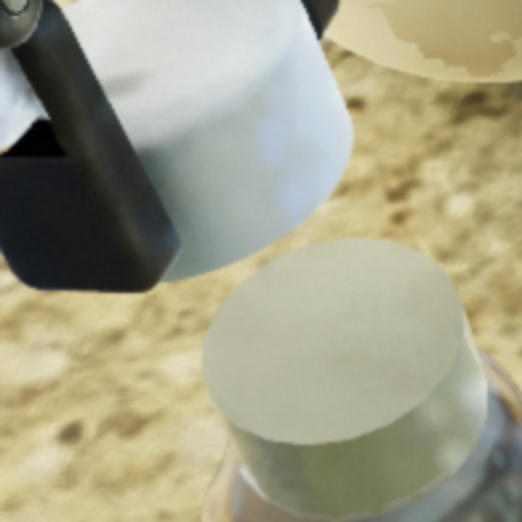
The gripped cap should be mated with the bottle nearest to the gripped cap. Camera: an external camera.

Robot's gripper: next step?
Tilt the gripped cap's upper end 8.6° to the near side, pivoting on its bottom. Shift the gripped cap 9.2 mm right and 2.7 mm to the near side. Then push it straight on.
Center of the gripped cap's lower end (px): [194, 176]
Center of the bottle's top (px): [330, 337]
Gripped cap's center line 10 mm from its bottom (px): [169, 113]
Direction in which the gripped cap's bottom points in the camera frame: [0.32, 0.73, 0.60]
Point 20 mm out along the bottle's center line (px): [294, 235]
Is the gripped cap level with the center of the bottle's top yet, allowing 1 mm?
No
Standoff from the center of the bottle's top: 33.0 mm
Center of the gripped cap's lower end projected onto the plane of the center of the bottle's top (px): [260, 347]
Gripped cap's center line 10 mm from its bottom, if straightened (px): [172, 119]
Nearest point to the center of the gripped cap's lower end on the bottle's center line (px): [269, 164]
